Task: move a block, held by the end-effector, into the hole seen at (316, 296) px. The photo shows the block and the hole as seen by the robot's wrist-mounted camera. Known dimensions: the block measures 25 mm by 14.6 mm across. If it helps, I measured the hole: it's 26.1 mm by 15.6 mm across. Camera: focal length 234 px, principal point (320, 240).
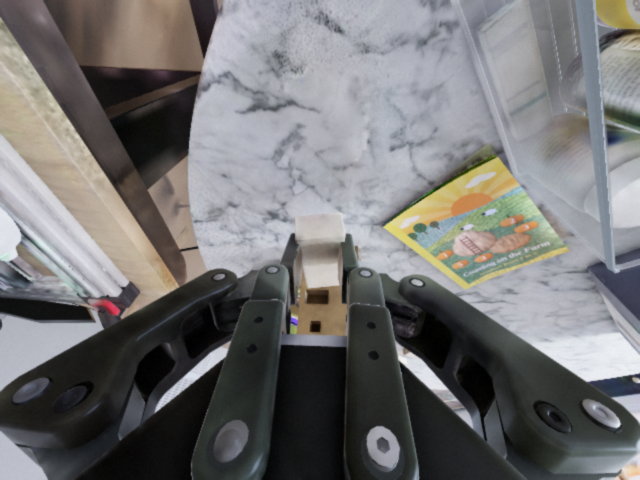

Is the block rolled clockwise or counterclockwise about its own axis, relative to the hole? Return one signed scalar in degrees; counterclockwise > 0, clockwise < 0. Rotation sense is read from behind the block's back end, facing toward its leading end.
8
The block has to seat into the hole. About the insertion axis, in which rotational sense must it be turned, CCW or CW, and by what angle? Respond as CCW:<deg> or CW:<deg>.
CW:8
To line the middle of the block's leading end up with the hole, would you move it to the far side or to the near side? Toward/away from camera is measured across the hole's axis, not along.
far side
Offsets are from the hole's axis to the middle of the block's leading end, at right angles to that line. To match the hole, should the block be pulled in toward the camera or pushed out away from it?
Pushed out
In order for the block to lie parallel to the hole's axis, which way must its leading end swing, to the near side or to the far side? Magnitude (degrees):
0 degrees
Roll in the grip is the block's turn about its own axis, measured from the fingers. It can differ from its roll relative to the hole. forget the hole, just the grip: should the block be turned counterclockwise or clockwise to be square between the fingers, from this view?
clockwise
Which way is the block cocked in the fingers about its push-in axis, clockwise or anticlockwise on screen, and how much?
anticlockwise, 7°
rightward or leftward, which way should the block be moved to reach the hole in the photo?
leftward
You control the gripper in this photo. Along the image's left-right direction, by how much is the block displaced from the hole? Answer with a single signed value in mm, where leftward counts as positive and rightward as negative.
-9.0 mm
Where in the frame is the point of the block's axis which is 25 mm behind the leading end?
(321, 265)
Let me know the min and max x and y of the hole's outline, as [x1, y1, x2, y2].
[304, 289, 328, 304]
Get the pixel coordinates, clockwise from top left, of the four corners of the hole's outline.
(305, 289), (328, 290), (328, 304), (304, 303)
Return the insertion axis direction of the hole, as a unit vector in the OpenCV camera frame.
[0.06, 0.49, 0.87]
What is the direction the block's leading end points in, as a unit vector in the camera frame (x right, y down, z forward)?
[0.03, 0.49, 0.87]
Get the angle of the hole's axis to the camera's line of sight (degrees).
16
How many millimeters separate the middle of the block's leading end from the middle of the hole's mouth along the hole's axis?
Hard to tell at this size: about 73 to 100 mm. A closer look would help.
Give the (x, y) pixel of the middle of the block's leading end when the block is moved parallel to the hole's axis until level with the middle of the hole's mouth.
(326, 303)
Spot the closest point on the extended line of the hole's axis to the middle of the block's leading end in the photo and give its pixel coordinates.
(309, 269)
